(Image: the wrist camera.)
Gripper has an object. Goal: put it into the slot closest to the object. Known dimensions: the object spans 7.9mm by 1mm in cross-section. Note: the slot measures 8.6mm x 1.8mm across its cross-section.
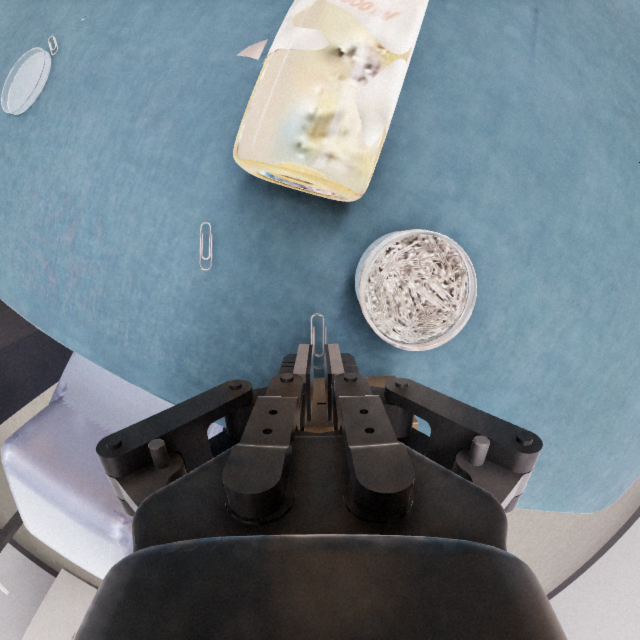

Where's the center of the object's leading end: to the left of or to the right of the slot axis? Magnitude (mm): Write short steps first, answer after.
Leading end at (318, 368), slot at (324, 403)
Gap along the axis ≈ 20.4 mm
Pushed straight in, it lands at (319, 403)
Its miss has a component of 4.8 px to the left
Scale that way ≈ 1.88 px/mm
Offset = 4.8 / 1.88 = 2.6 mm
=> Left, 2.6 mm

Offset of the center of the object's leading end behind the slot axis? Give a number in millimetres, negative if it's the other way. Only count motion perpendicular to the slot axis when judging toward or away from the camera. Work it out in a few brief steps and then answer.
Leading end at (318, 368), slot at (324, 403)
Gap along the axis ≈ 20.4 mm
Pushed straight in, it lands at (319, 403)
Its miss has a component of 0.5 px away from the viewer
Scale that way ≈ 0.96 px/mm
Offset = 0.5 / 0.96 = 0.5 mm
=> 0.5
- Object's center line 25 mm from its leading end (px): (318, 320)
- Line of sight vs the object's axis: 70°
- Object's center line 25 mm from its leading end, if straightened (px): (318, 321)
